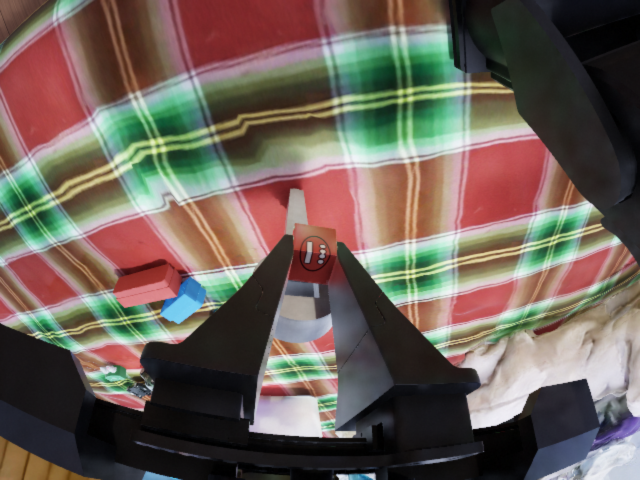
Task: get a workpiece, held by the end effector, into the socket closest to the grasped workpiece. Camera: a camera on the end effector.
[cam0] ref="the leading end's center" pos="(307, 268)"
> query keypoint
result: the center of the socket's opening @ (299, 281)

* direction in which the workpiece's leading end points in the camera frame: [-0.20, 0.75, 0.63]
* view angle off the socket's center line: 42°
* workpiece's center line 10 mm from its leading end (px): (312, 251)

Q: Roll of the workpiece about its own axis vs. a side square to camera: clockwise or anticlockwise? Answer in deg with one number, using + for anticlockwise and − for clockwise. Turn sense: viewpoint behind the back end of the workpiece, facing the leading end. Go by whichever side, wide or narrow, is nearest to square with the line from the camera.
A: +9
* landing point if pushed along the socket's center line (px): (302, 289)
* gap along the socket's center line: 14.1 mm

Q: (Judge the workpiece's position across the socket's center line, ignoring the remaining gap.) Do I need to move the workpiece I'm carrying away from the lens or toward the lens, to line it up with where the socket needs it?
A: I need to move it away from the lens.

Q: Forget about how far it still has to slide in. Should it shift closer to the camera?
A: No
